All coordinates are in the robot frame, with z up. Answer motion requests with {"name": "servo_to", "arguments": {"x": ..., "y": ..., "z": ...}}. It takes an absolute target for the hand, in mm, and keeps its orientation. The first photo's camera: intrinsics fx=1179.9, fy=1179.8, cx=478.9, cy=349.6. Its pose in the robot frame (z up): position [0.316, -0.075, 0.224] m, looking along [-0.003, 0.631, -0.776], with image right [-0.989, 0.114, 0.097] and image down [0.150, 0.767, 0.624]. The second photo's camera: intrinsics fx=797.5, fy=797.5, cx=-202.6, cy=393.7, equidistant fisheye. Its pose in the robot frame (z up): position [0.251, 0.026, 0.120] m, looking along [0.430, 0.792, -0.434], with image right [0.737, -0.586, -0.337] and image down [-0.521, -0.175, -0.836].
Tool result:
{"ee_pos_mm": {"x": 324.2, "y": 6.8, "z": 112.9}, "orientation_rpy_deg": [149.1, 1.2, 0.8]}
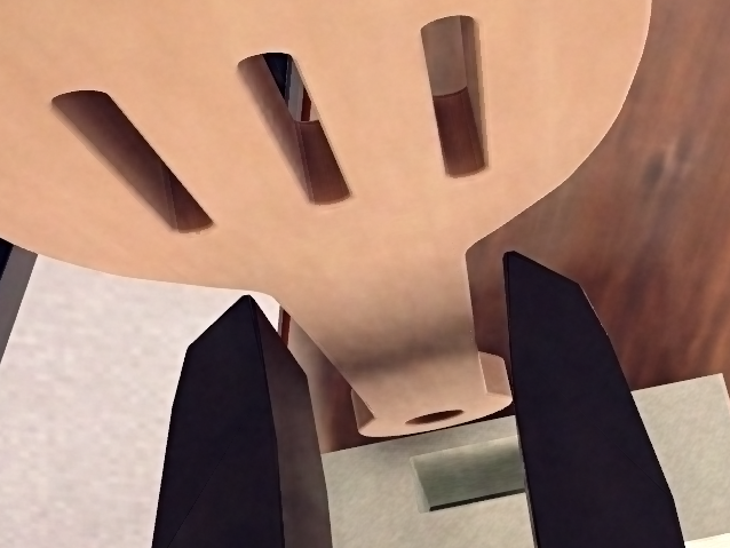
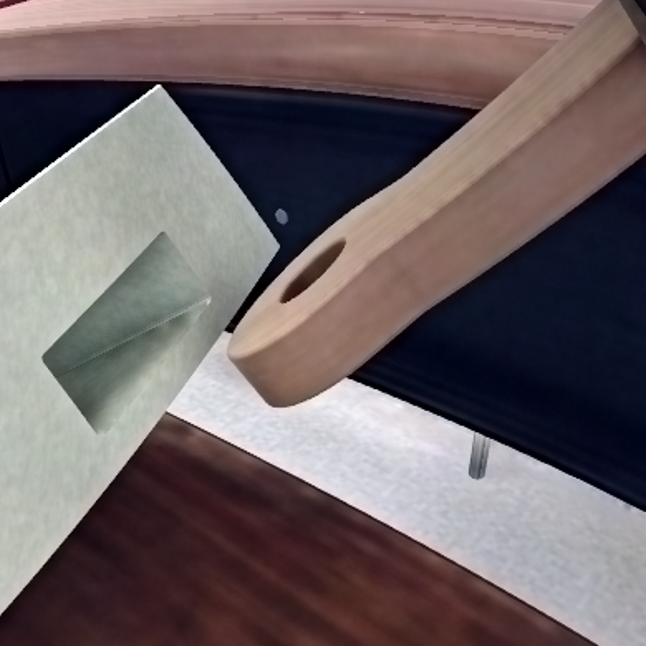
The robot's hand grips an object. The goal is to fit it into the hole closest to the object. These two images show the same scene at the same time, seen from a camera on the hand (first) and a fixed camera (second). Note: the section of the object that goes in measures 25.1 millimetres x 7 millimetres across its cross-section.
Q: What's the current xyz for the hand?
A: {"x": 324.2, "y": 6.8, "z": 112.9}

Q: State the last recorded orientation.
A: [149.1, 1.2, 0.8]

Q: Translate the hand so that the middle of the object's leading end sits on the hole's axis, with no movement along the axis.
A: {"name": "servo_to", "arguments": {"x": 316.1, "y": 12.1, "z": 121.9}}
